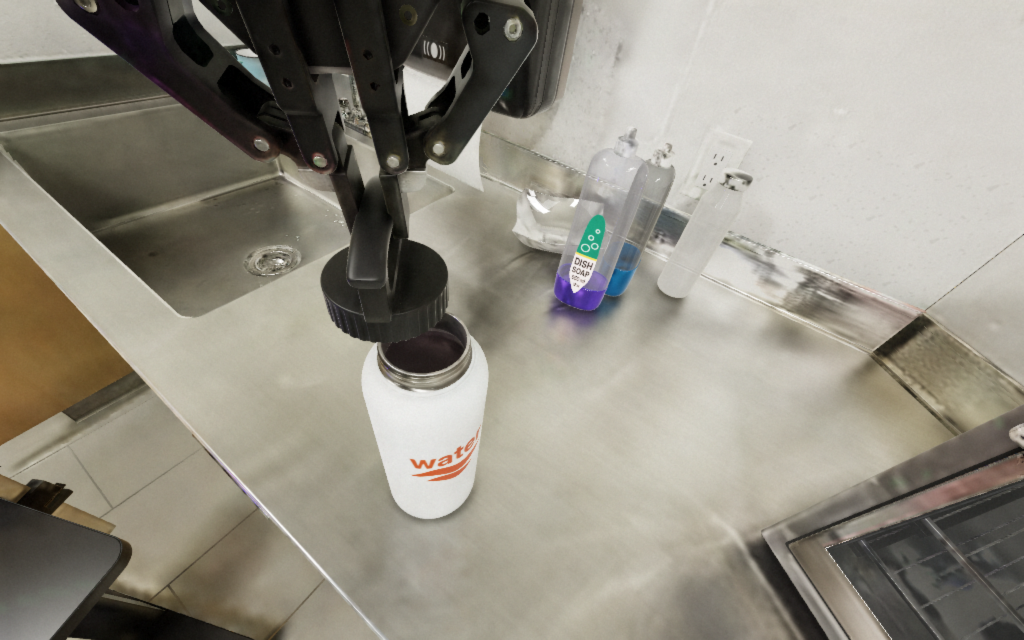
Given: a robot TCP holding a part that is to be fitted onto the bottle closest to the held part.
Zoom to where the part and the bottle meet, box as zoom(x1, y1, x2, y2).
zoom(200, 110, 480, 390)
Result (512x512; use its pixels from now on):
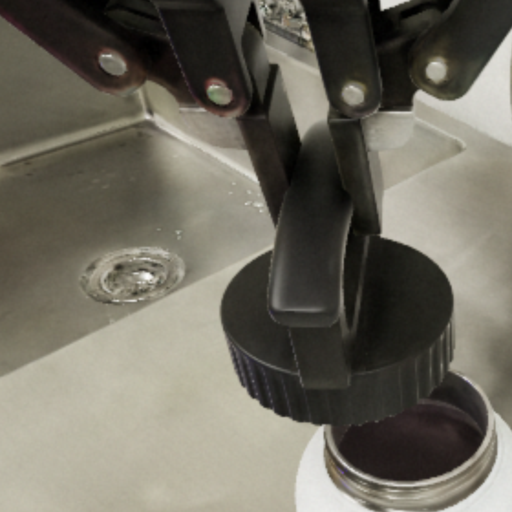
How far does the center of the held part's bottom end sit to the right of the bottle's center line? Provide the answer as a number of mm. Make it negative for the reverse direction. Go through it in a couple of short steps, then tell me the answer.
Leading end at (348, 346), bottle at (411, 417)
Gap along the axis ≈ 31.3 mm
Pushed straight on, it lands at (357, 409)
Its miss has a component of 52.8 px to the left
Scale that way ≈ 2.88 px/mm
Offset = 52.8 / 2.88 = 18.3 mm
Answer: -18.3
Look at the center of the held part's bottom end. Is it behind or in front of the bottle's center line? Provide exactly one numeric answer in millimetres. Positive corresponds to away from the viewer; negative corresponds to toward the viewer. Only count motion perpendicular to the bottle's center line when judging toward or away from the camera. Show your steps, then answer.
Leading end at (348, 346), bottle at (411, 417)
Gap along the axis ≈ 31.3 mm
Pushed straight on, it lands at (357, 409)
Its miss has a component of 13.5 px away from the viewer
Scale that way ≈ 2.09 px/mm
Offset = 13.5 / 2.09 = 6.5 mm
Answer: 6.5
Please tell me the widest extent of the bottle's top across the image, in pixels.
169 px
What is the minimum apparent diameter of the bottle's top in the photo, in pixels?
125 px
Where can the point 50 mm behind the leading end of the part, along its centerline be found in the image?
(328, 214)
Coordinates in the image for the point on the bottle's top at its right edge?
(493, 408)
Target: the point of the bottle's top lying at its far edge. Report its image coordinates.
(403, 360)
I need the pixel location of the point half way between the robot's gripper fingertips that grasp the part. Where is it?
(333, 211)
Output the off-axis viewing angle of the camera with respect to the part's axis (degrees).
47°
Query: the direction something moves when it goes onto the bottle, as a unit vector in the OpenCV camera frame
[-0.13, 0.69, 0.71]
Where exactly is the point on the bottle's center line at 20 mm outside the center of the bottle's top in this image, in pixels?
(409, 379)
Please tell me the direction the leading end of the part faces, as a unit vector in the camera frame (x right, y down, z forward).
[-0.12, 0.68, 0.72]
